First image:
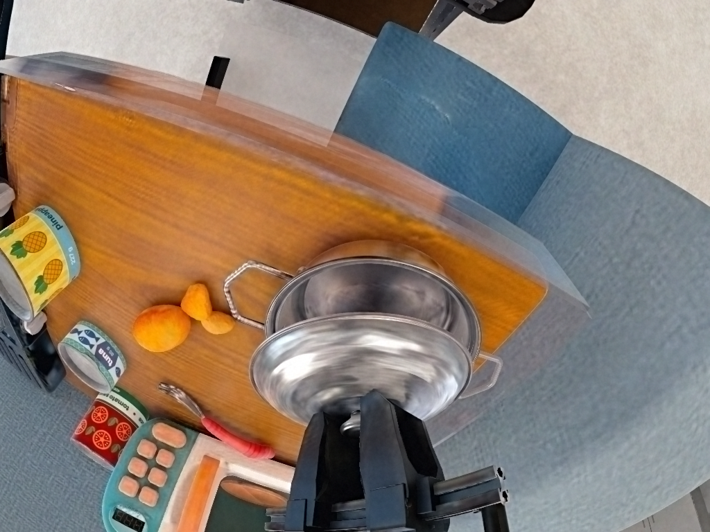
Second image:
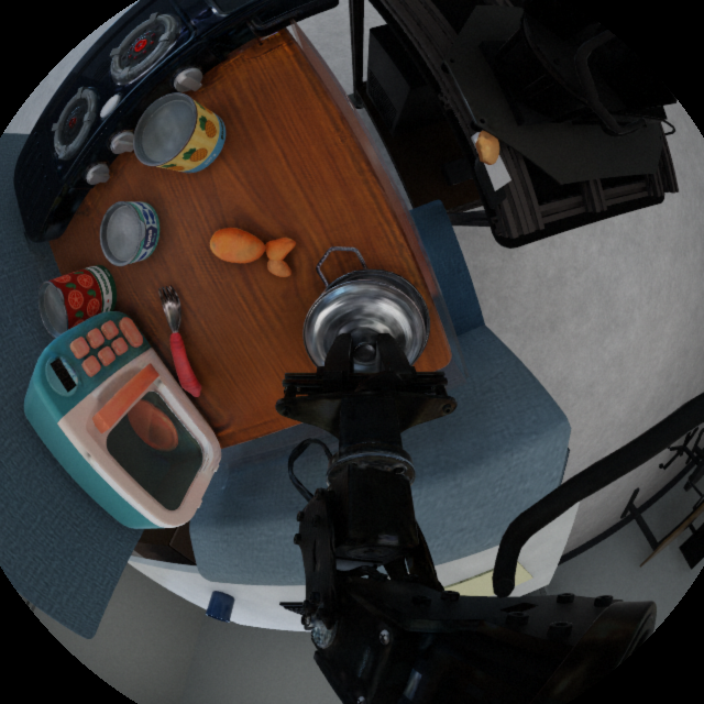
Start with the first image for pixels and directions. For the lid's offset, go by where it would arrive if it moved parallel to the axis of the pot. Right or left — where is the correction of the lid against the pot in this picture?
Right
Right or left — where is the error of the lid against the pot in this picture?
Left
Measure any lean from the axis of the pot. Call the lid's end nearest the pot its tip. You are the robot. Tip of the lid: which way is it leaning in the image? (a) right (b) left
b
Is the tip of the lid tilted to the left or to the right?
The tip is tilted to the left.
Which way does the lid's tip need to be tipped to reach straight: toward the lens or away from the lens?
Away from the lens, by 6.4°.
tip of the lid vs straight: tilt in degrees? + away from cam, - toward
-6.4°
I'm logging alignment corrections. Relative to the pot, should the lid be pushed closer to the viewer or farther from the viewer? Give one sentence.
It should be pushed closer to the viewer.
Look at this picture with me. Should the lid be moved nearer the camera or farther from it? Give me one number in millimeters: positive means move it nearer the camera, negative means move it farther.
+4.3 mm
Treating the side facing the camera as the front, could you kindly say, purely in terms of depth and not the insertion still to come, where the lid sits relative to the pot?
Behind it
